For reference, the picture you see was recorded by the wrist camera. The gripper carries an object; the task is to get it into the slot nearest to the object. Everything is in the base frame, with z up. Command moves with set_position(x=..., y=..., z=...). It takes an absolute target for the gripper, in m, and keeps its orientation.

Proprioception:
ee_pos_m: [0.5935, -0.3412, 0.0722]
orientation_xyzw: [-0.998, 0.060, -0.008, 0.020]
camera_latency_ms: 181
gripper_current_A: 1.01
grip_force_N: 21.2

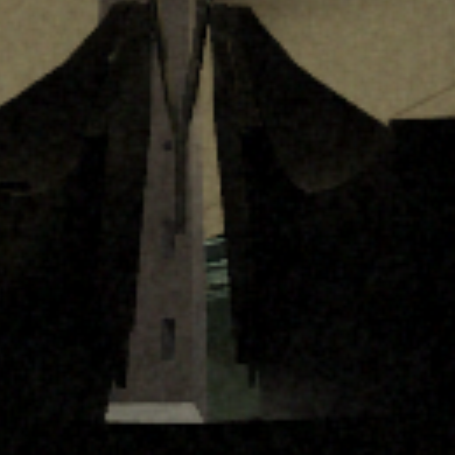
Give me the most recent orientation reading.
[-0.998, 0.060, -0.008, 0.020]
